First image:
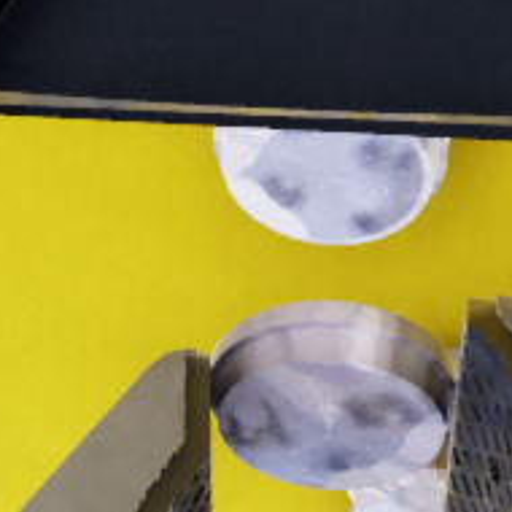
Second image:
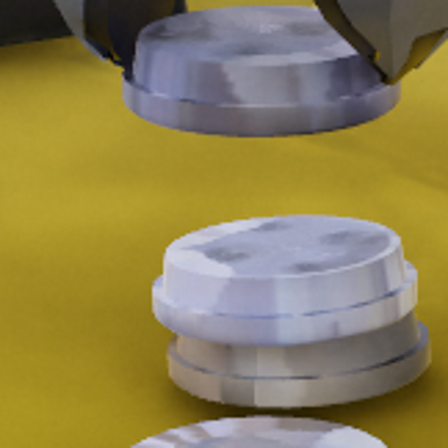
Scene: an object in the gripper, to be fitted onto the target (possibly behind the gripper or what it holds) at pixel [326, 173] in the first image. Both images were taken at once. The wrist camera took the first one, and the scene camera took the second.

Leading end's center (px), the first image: (332, 375)
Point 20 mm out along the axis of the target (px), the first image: (307, 317)
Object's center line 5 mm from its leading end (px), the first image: (330, 415)
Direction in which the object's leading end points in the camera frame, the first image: [0.10, -0.67, 0.73]
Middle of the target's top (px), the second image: (282, 245)
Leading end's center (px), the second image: (261, 101)
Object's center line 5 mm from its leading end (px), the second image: (261, 50)
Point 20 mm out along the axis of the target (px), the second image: (272, 47)
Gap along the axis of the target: 18 mm
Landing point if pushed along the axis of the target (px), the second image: (270, 280)
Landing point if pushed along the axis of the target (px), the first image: (345, 250)

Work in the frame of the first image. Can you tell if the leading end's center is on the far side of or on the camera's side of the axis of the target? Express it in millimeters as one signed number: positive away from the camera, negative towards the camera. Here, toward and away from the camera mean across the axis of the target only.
+12

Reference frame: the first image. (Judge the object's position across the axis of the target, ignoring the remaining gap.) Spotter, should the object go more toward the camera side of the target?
Yes

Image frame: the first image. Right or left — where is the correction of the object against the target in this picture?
Left

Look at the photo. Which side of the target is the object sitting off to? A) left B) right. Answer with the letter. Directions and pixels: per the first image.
B
